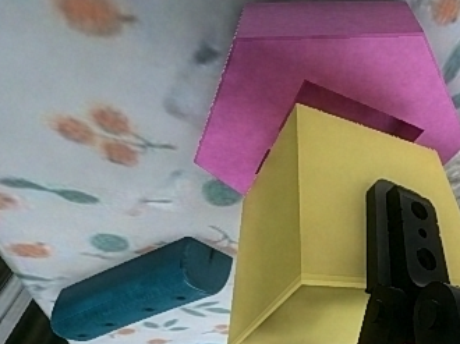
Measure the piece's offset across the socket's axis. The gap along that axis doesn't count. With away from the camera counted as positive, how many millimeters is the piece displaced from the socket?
-9.0 mm
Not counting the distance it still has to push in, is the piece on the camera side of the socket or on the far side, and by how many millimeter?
On the camera side, 9.0 mm.
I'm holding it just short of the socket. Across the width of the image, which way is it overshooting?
To the left.
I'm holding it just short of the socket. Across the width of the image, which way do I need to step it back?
To the right.
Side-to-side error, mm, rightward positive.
-1.6 mm
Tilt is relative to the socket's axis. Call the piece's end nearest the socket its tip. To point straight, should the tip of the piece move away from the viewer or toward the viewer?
away
